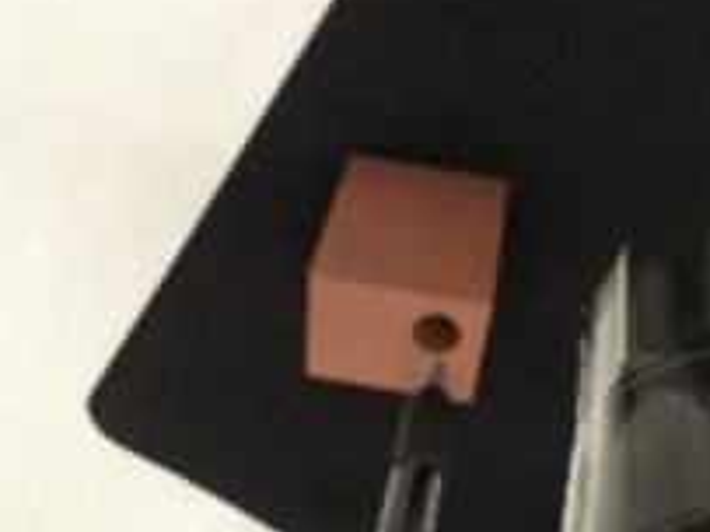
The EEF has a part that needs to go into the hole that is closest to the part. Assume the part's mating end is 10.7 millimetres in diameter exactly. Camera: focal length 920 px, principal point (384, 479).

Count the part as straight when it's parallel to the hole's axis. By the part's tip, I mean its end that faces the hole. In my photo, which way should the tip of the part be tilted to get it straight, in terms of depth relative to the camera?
Toward the camera
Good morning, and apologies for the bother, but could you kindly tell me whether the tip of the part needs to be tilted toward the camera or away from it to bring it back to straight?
Toward
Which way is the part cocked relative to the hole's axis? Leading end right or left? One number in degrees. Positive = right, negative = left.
1
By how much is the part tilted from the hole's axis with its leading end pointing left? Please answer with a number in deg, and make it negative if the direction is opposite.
-1
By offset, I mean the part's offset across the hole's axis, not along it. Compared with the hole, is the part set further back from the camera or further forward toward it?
Further forward
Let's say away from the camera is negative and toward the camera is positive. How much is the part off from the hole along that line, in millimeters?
+3.7 mm
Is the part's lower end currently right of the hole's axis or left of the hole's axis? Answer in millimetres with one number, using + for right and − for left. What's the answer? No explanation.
2.0
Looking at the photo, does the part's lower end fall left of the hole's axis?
no
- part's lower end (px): (439, 362)
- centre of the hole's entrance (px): (436, 333)
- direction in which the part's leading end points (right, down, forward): [0.16, -0.68, 0.72]
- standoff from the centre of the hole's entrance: 14.2 mm
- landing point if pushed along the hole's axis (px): (446, 323)
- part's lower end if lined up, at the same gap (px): (429, 372)
